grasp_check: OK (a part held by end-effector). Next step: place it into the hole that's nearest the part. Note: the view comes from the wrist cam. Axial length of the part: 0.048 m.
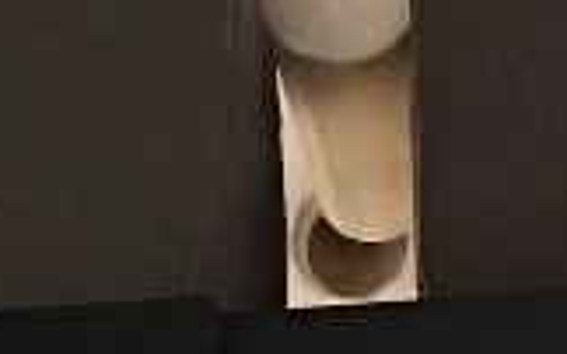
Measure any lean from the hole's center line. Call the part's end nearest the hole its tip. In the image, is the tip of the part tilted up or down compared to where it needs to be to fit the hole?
down
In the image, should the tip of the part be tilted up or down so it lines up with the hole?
up
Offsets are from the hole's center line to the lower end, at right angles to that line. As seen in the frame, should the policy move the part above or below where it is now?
Below
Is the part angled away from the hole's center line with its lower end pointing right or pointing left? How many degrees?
right, 2°
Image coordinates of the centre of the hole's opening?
(350, 241)
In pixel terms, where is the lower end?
(374, 187)
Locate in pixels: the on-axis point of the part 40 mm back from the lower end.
(346, 28)
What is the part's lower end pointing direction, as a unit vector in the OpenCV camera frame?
[-0.07, 0.33, 0.94]
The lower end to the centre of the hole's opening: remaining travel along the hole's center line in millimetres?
Can't tell exactly when looking along the axis: roughly 0 to 10 mm. A side view would help.
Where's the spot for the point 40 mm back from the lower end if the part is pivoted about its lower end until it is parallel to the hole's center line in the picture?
(363, 138)
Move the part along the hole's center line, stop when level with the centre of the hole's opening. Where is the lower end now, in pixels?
(375, 191)
